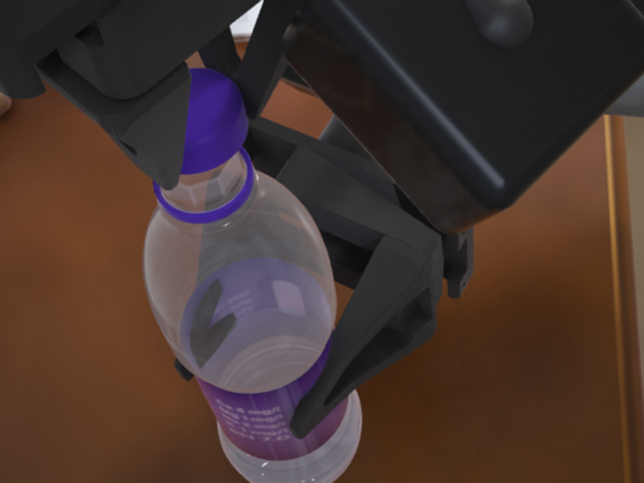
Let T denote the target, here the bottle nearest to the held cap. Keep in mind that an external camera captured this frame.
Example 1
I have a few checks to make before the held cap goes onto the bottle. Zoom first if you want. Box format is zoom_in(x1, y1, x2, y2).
zoom_in(140, 10, 350, 220)
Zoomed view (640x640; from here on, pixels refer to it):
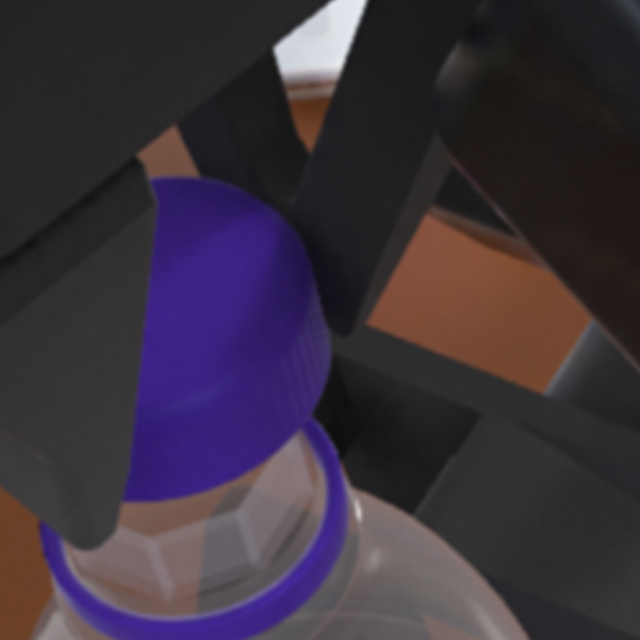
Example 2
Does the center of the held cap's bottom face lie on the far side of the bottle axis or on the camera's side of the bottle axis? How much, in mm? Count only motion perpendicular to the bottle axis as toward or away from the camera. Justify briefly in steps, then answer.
Lower end at (170, 377), bottle at (167, 439)
Gap along the axis ≈ 6.6 mm
Pushed straight on, it lands at (186, 421)
Its miss has a component of 10.7 px away from the camera
Scale that way ≈ 8.43 px/mm
Offset = 10.7 / 8.43 = 1.3 mm
Answer: far side, 1.3 mm
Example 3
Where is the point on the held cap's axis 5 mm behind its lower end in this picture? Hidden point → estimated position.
(156, 339)
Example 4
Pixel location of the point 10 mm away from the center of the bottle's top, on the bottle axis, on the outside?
(142, 371)
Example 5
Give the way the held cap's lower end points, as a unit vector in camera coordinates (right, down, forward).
[0.15, 0.58, 0.80]
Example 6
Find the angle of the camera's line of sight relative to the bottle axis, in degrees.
40 degrees
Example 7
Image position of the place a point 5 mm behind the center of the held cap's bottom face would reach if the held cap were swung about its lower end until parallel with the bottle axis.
(158, 342)
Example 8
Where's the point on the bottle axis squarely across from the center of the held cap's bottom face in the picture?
(151, 395)
